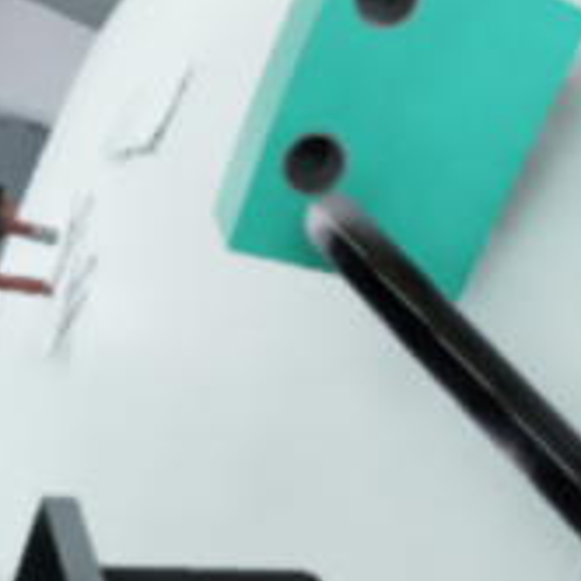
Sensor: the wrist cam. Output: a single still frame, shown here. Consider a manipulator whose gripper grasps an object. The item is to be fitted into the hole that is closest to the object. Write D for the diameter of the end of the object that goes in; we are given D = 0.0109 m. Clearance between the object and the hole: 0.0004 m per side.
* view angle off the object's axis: 48 deg
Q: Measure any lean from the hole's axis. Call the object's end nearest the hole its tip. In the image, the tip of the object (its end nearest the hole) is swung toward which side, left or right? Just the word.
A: left
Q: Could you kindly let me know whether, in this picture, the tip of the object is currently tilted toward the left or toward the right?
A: The tip is tilted toward the left.
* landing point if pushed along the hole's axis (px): (311, 195)
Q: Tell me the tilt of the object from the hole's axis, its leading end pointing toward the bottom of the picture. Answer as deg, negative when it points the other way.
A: -20
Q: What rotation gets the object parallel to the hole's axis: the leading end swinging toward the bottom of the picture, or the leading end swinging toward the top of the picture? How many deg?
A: 20 deg down
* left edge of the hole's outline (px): (285, 171)
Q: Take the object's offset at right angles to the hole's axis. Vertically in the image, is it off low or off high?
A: Low
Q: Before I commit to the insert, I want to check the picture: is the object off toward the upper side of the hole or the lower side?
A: It's off toward the lower side in the picture.
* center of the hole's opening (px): (314, 164)
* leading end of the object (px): (324, 212)
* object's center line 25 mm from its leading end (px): (396, 291)
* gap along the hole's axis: 11 mm
